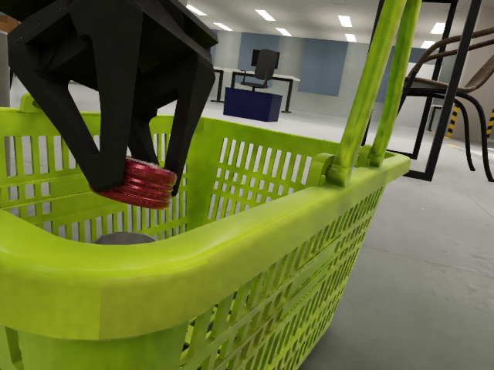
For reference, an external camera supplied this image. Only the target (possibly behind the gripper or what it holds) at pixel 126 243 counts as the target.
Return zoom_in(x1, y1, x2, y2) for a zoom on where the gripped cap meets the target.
zoom_in(30, 120, 190, 280)
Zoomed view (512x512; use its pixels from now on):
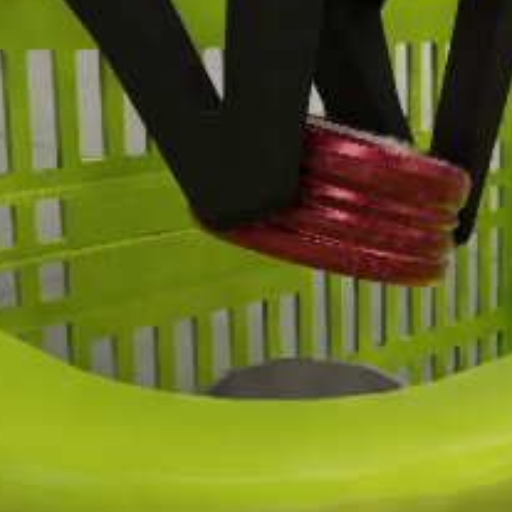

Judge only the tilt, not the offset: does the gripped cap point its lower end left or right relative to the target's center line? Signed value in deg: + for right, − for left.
-11

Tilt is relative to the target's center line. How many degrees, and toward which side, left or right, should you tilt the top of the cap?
11 degrees, left

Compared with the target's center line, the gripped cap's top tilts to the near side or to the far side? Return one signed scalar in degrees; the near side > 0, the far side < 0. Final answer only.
-10
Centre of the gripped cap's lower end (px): (318, 254)
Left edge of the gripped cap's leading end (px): (185, 222)
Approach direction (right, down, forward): [-0.14, 0.96, 0.23]
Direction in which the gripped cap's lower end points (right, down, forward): [-0.27, 0.96, 0.01]
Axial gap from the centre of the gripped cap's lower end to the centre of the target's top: 23.3 mm
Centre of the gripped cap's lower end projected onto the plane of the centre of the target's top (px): (308, 395)
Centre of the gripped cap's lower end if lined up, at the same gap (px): (319, 255)
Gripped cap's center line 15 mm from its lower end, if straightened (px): (325, 159)
